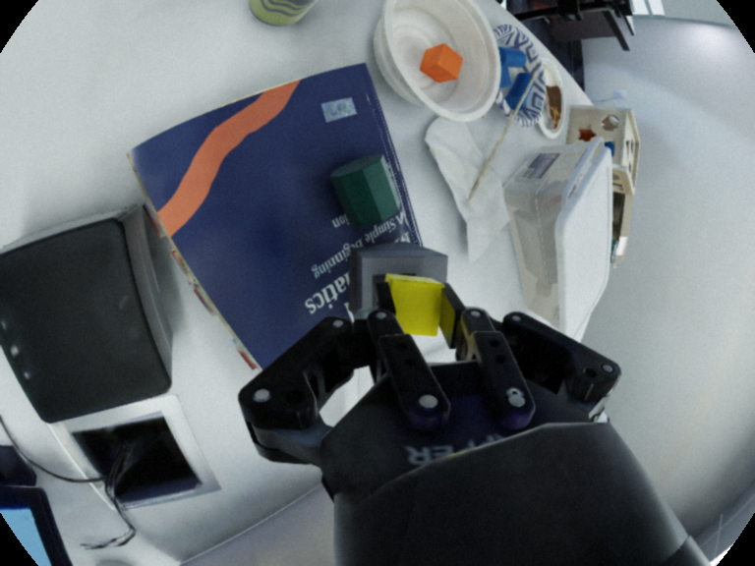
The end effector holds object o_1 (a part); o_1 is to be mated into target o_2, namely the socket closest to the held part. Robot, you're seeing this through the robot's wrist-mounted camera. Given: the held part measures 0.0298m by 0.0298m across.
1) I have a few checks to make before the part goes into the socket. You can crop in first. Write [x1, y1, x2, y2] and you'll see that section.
[360, 230, 460, 330]
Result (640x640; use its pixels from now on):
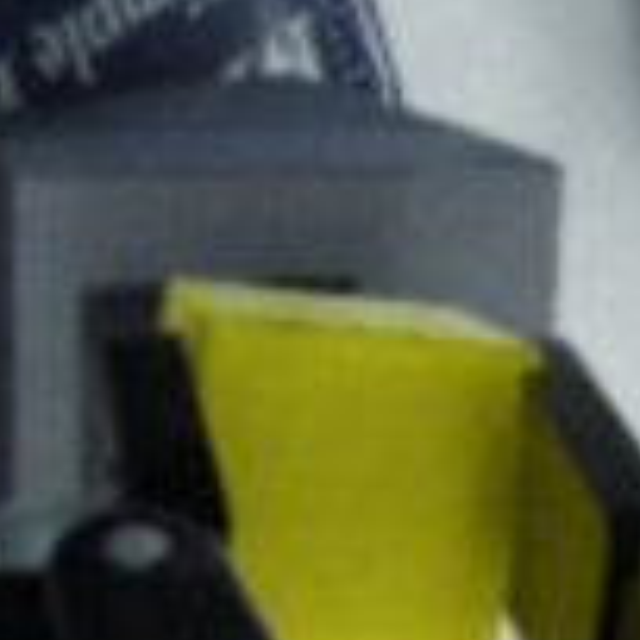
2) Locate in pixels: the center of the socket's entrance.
(218, 420)
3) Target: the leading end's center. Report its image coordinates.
(295, 439)
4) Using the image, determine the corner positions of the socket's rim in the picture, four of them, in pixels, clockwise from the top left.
(78, 286), (359, 277), (349, 545), (78, 561)
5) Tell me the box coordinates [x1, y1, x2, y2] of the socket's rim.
[78, 277, 359, 561]
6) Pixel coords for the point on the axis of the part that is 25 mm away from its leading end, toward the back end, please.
(345, 492)
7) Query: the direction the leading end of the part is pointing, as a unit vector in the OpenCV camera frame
[-0.08, -0.13, 0.99]
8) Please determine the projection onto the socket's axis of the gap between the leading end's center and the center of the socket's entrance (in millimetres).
19.0 mm
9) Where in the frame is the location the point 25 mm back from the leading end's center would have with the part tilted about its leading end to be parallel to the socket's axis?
(368, 519)
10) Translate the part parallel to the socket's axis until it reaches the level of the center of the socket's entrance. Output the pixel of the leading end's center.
(251, 390)
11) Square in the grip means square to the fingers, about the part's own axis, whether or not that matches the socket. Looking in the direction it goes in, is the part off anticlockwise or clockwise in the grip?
clockwise
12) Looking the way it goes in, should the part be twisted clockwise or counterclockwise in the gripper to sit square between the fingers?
It should be twisted counterclockwise in the gripper.
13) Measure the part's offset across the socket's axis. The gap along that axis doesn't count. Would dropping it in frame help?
Yes
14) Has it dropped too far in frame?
No
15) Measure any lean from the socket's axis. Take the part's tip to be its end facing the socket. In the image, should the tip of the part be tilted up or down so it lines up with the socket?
up
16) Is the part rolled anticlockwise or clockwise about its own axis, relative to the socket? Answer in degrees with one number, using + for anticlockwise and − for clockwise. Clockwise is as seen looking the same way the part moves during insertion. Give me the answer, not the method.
-7
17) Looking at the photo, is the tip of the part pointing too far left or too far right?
It's pointing too far right.
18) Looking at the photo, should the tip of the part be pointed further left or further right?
It should be pointed further left.
